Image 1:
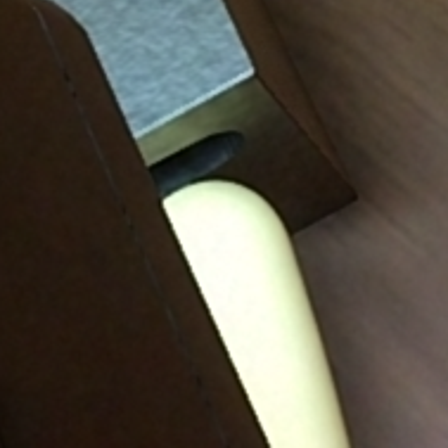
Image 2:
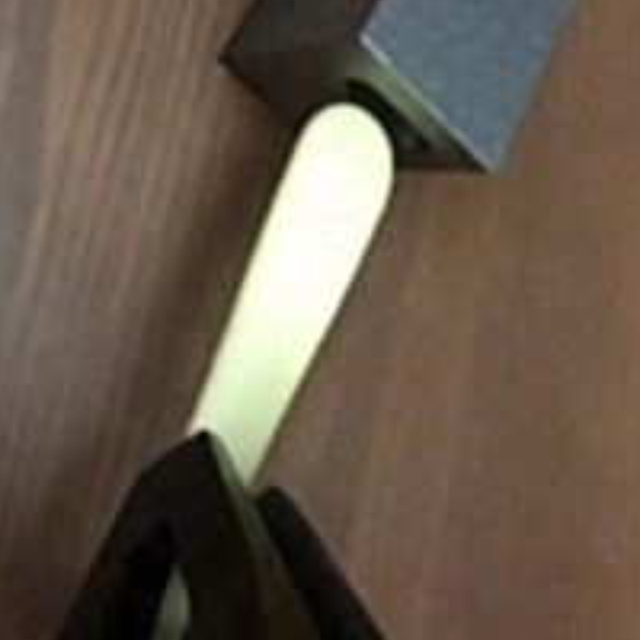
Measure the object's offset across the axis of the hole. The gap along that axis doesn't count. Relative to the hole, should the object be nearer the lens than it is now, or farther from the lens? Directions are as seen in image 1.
Nearer
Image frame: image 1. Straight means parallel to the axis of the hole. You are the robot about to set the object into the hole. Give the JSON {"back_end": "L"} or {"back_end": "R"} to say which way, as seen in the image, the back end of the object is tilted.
{"back_end": "L"}
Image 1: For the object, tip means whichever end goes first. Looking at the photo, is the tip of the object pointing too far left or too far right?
It's pointing too far right.
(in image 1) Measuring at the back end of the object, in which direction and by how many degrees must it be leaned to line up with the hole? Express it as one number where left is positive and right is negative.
-3°
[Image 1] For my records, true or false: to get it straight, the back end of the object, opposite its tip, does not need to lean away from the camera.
False
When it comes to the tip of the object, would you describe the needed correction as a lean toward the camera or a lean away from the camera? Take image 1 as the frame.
Toward
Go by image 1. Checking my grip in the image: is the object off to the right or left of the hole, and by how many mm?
Right, 1.4 mm
